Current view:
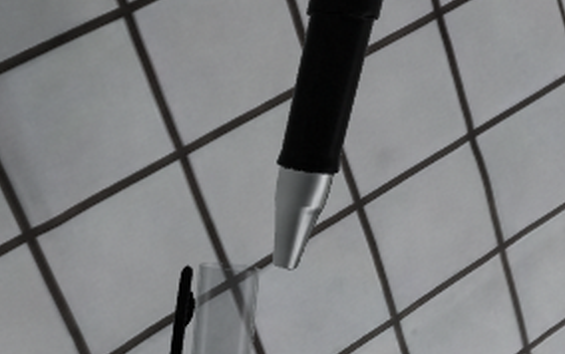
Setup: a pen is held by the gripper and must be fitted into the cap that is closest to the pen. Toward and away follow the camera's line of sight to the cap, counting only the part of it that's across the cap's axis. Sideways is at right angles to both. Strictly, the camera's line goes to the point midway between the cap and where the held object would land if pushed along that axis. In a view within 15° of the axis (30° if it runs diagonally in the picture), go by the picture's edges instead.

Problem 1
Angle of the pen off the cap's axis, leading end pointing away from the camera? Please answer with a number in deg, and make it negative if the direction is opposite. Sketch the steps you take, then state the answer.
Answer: If it were straight, the pen would be seen about 84° from end-on
It's seen about 77° from end-on
Its rear end leans 84 - 77 = 7° closer to the camera, so its leading end points farther from the camera
=> 7

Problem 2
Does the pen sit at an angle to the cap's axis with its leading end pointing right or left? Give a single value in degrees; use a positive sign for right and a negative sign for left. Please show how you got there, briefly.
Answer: Leading end at (284, 267)
30 mm back along its center line: (330, 66)
If it were straight, that would be at (304, 67)
The difference has a component of 23.7 px right
At about 7.5 px/mm, that's 23.7 / 7.5 = 3.2 mm
Its rear end leans asin(3.2 / 30) = 6° that way, so its leading end points left
=> -6

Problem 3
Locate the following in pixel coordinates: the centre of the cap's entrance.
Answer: (229, 266)

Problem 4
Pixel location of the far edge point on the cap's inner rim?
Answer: (230, 263)

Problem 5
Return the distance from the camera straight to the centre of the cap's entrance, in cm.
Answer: 11.9 cm

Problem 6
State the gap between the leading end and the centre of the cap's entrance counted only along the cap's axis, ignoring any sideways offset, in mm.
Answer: 1.4

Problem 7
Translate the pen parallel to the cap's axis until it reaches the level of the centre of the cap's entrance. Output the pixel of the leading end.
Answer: (283, 275)
